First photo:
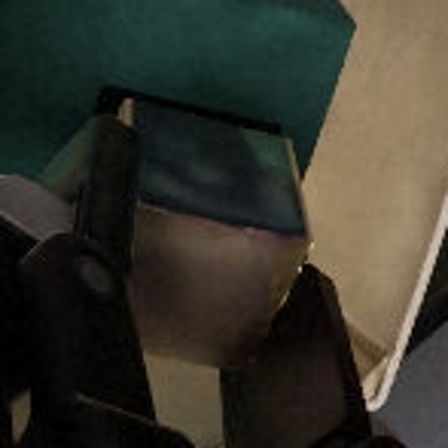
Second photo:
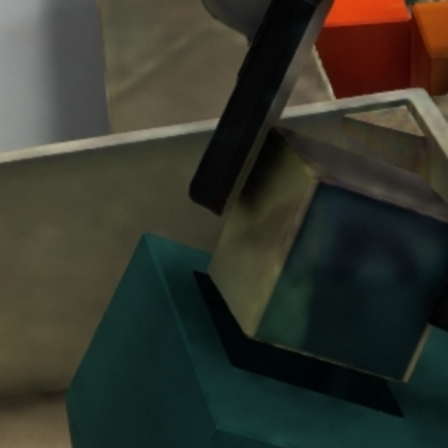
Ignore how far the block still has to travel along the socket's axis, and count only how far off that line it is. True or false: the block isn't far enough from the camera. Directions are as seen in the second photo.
True

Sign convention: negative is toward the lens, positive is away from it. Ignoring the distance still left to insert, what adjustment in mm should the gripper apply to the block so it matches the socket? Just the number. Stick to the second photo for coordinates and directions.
3.1

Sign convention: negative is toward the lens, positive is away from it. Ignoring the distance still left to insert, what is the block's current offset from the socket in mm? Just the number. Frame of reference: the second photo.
-3.1

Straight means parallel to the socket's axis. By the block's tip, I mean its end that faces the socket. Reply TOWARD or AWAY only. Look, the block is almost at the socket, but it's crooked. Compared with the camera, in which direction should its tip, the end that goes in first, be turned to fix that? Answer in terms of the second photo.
AWAY

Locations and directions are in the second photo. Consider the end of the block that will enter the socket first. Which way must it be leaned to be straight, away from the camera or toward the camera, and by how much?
Away from the camera, 6°

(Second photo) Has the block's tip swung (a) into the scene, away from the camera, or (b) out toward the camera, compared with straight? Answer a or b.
b

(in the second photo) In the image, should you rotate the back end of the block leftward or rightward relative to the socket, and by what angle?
Rightward, 5°

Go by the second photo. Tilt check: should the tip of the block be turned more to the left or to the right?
left
